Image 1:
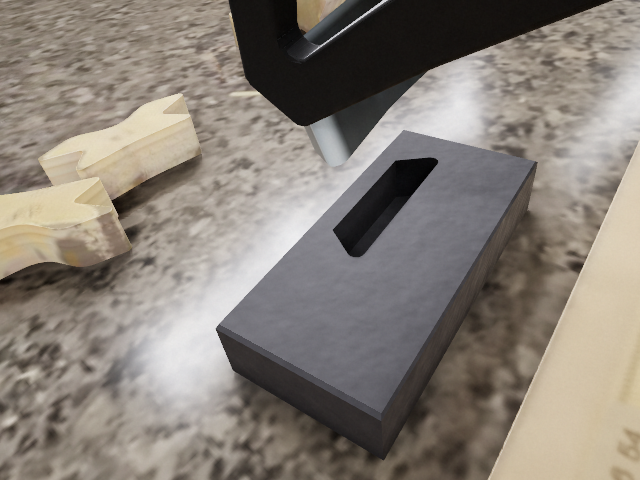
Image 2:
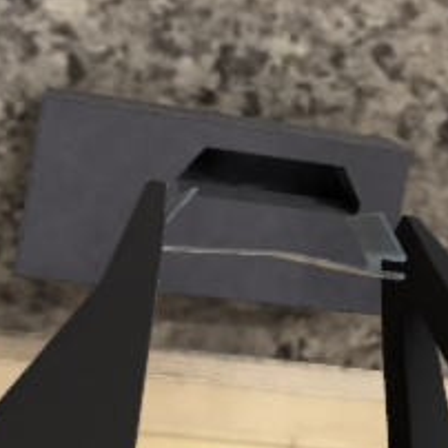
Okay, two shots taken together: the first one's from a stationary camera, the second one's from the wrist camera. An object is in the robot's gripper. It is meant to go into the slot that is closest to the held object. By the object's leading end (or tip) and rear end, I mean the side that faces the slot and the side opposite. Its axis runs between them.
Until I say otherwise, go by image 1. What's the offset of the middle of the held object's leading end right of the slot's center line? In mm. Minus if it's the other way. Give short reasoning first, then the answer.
Leading end at (376, 106), slot at (384, 198)
Gap along the axis ≈ 33.5 mm
Pushed straight in, it lands at (381, 219)
Its miss has a component of 4.2 px left
Scale that way ≈ 3.68 px/mm
Offset = 4.2 / 3.68 = 1.1 mm
Answer: -1.1
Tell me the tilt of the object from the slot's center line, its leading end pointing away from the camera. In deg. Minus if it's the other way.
-7
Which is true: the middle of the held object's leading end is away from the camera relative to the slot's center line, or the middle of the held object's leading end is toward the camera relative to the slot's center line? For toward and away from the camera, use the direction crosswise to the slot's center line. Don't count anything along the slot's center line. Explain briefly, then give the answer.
Image 1: leading end at (376, 106), slot at (384, 198)
Image 2: leading end at (263, 232), slot at (271, 180)
Let g be the gap along the axis, d the offset away from image 1's camera, and s the offset to the right in image 1
s ≈ -1.1 mm
In image 1 it looks 20.5 mm out along the axis: 0.78 g + 0.63 d = 20.5
In image 2 it looks -8.0 mm across the axis (right is positive): 0.95 d - 0.3 s = -8.0
Solving: g = 33.4 mm, d = -8.8 mm
Answer: toward
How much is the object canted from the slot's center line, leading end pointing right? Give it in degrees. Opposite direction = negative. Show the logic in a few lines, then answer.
Leading end at (376, 106)
20 mm back along its center line: (345, 17)
If it were straight, that would be at (373, 14)
The difference has a component of 28.8 px left
At about 5.07 px/mm, that's 28.8 / 5.07 = 5.7 mm
Its rear end leans asin(5.7 / 20) = 17° that way, so its leading end points right
Answer: +17
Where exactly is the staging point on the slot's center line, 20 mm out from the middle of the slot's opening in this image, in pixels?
(382, 137)
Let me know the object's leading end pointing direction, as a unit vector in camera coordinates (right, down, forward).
[0.38, 0.75, 0.53]
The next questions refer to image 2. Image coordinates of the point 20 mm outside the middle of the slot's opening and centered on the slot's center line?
(289, 203)
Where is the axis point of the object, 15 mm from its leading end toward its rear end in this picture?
(277, 232)
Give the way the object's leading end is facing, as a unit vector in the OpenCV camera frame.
[-0.18, 0.22, 0.96]
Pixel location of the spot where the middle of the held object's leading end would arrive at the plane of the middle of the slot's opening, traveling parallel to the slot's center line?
(237, 190)
